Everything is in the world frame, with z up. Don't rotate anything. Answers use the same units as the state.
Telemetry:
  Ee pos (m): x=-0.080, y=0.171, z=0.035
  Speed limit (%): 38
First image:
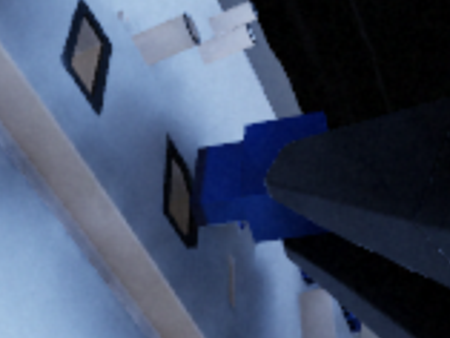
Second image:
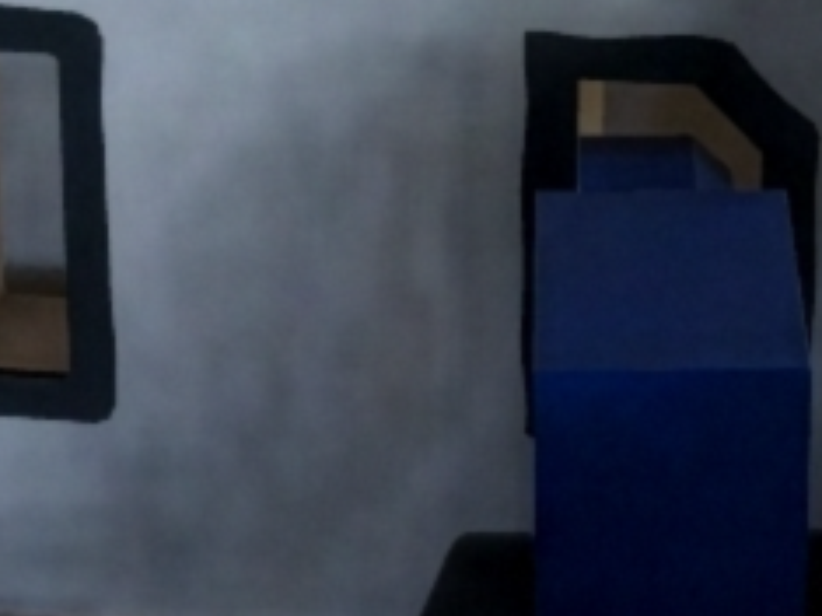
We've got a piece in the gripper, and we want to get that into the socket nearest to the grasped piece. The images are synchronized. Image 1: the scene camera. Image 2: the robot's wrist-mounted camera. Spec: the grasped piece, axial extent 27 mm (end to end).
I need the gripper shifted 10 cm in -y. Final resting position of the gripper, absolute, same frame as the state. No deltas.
x=-0.080, y=0.071, z=0.035
